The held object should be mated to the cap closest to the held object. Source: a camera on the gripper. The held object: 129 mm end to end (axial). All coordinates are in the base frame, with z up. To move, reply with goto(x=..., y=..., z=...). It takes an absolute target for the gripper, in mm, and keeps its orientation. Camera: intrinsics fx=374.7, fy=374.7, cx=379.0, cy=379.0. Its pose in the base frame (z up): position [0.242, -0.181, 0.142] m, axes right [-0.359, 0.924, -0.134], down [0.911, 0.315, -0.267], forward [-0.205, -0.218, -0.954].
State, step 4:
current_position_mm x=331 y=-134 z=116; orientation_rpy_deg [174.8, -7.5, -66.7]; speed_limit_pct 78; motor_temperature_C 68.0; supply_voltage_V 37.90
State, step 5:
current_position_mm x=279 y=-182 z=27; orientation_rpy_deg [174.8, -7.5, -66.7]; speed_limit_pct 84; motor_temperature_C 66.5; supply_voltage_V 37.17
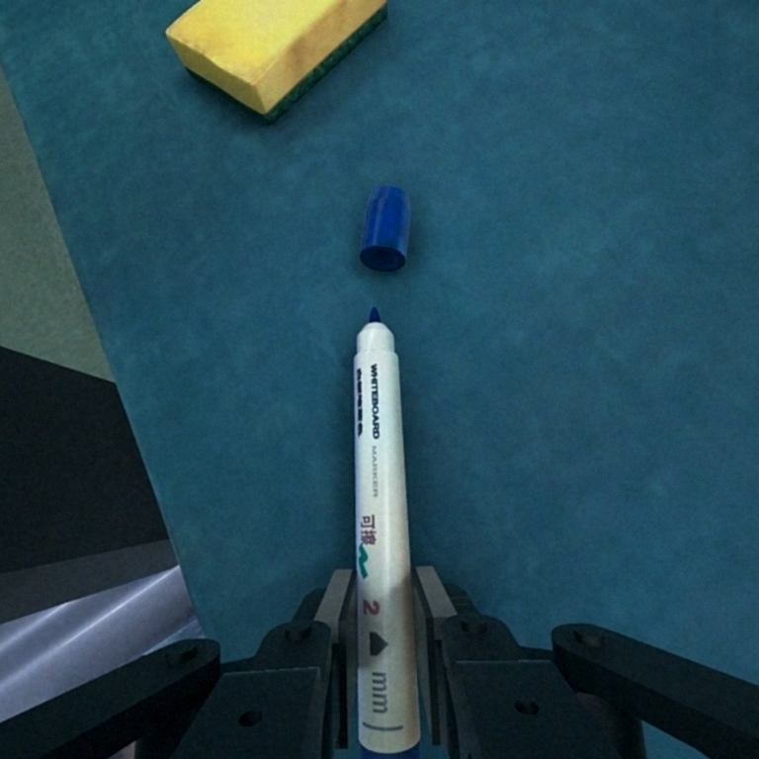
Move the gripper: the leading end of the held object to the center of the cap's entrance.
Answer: goto(x=254, y=-189, z=19)
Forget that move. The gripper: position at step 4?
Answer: x=331 y=-134 z=116
